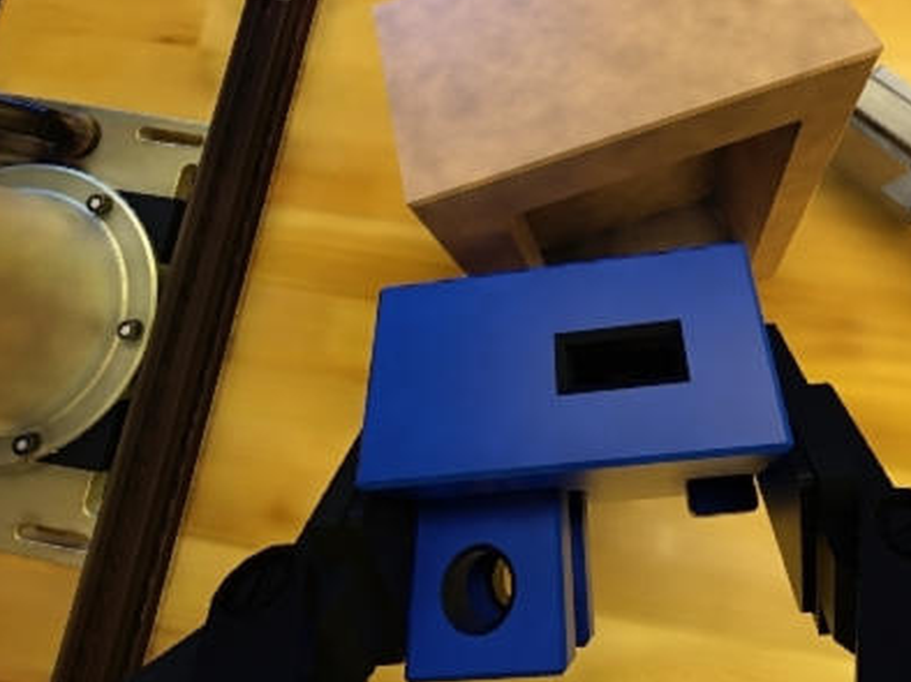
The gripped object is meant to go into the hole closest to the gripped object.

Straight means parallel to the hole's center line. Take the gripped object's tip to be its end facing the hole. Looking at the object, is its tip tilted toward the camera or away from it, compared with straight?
away
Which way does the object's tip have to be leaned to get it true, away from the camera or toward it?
Toward
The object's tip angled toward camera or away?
away
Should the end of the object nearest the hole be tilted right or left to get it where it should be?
left
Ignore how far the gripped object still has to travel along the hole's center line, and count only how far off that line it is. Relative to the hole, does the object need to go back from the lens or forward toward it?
Back from the lens, 19 mm.
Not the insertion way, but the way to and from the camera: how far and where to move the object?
19 mm farther from the camera
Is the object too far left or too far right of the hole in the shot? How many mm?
Left, 23 mm
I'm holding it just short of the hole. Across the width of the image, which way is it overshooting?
To the left.
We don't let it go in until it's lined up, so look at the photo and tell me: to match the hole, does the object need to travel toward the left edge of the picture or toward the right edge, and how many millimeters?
Toward the right edge, 23 mm
